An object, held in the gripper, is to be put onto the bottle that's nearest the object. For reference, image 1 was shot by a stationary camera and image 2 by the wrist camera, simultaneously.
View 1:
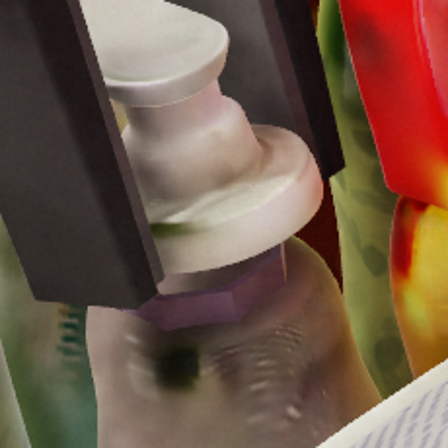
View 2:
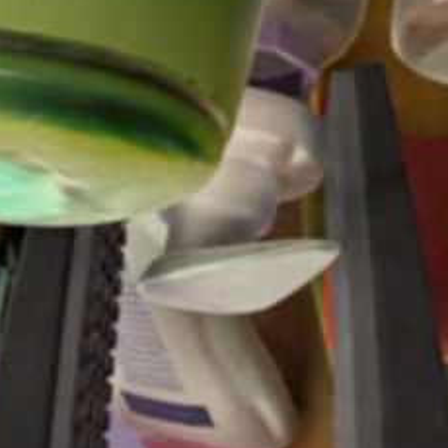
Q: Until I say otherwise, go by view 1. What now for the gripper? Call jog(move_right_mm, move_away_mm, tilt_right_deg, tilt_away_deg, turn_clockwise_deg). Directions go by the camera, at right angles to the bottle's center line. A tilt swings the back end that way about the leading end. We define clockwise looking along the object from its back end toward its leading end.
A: jog(-4.0, 4.4, 6, -6, 0)
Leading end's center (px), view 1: (217,220)
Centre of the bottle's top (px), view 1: (194,248)
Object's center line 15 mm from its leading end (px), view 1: (188,126)
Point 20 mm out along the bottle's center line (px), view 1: (170,129)
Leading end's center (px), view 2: (232,129)
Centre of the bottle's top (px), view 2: (236,77)
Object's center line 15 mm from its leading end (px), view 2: (223,216)
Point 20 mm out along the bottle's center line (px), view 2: (223,202)
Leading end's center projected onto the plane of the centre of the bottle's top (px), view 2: (236,91)
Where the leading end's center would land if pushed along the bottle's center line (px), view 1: (225,258)
